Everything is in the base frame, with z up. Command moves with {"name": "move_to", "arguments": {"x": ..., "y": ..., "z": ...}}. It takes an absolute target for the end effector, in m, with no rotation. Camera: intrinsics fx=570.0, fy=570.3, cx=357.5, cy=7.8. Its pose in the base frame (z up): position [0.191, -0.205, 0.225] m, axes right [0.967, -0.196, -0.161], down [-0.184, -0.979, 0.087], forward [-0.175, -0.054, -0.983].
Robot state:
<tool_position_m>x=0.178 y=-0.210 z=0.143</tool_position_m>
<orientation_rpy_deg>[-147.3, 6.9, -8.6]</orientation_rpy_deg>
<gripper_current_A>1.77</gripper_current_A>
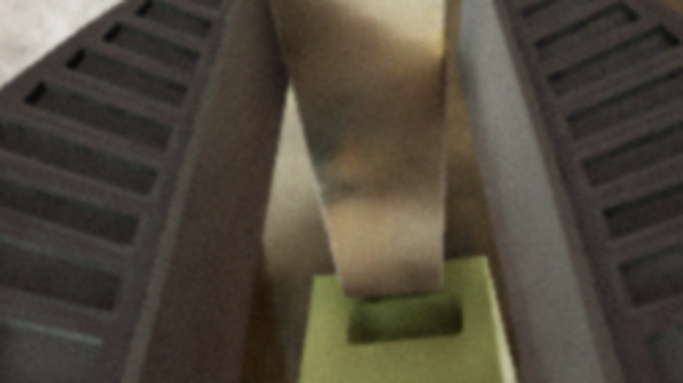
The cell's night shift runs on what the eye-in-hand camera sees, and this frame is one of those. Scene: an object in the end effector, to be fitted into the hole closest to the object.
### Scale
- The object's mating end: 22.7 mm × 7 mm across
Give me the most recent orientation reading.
[-147.3, 6.9, -8.6]
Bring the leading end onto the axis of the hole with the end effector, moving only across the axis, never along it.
{"name": "move_to", "arguments": {"x": 0.180, "y": -0.213, "z": 0.150}}
